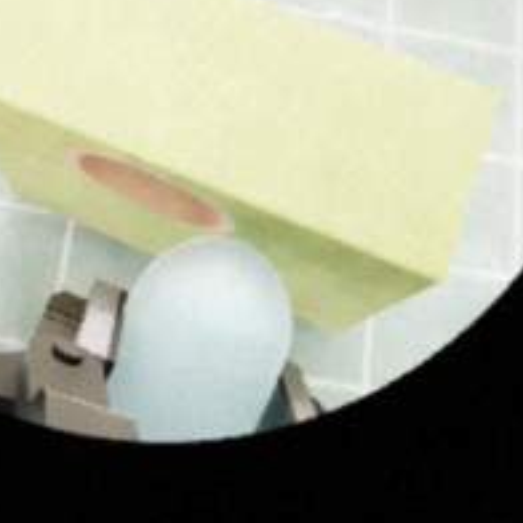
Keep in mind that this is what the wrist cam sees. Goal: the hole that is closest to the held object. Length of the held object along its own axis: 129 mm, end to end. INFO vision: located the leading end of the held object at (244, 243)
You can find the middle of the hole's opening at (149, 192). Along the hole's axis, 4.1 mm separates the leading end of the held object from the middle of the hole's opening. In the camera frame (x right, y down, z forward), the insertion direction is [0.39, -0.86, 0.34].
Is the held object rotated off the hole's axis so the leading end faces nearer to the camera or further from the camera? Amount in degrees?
nearer, 23 degrees
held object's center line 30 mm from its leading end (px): (179, 388)
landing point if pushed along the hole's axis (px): (252, 223)
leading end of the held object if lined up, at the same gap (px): (140, 210)
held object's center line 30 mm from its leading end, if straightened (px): (181, 403)
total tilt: 23 degrees
